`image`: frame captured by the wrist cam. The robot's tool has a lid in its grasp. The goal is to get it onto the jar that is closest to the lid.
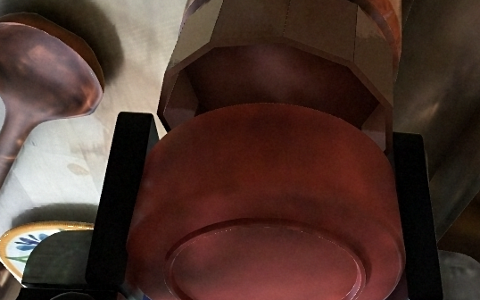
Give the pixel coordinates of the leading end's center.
(267, 199)
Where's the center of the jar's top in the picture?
(273, 131)
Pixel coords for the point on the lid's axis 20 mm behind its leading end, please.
(265, 279)
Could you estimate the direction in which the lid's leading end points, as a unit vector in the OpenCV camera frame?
[0.01, -0.74, 0.68]
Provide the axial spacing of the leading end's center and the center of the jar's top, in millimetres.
8.0 mm
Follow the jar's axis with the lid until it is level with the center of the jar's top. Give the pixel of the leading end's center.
(272, 171)
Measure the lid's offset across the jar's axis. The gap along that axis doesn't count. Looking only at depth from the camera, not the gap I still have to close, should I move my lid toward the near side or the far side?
Toward the near side.
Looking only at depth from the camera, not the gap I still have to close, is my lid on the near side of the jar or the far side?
It's on the far side.
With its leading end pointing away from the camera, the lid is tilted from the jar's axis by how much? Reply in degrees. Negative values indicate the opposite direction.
7.9
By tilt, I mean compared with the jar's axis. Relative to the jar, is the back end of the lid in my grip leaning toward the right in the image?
Yes
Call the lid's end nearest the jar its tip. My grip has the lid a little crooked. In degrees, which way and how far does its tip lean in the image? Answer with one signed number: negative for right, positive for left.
6.7°
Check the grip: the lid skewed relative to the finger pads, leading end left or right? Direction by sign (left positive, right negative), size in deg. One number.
-0.6
